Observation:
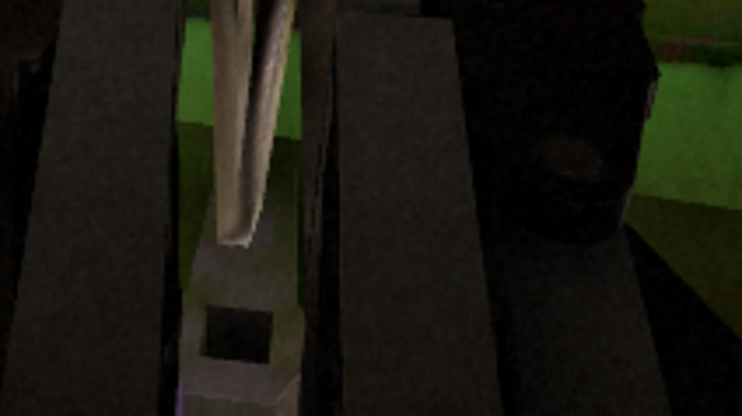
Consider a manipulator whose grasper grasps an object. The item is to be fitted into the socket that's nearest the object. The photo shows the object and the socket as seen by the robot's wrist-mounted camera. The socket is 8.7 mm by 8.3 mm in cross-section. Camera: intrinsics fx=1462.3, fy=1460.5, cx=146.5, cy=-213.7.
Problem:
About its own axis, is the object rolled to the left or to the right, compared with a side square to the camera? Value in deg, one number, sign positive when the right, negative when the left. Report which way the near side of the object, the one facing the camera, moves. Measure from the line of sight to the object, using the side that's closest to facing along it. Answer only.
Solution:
-13
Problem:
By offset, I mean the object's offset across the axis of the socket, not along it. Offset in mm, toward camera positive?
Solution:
1.5 mm
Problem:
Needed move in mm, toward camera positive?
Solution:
-1.5 mm
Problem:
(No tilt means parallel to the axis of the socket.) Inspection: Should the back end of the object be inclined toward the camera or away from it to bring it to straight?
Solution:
The back end should be inclined 8° away from the camera.
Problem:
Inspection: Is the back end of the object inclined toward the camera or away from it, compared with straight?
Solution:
The back end is inclined 8° toward the camera.
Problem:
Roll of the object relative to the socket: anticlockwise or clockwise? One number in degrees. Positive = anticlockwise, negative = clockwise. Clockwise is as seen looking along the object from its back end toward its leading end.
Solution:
-10
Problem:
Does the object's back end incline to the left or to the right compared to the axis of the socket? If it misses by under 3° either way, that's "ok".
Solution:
ok
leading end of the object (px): [239, 226]
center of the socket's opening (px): [236, 334]
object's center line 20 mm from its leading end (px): [245, 108]
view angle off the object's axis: 39°
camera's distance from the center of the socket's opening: 19.5 cm
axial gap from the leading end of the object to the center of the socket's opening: 19.1 mm
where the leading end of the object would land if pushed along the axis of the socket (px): [235, 343]
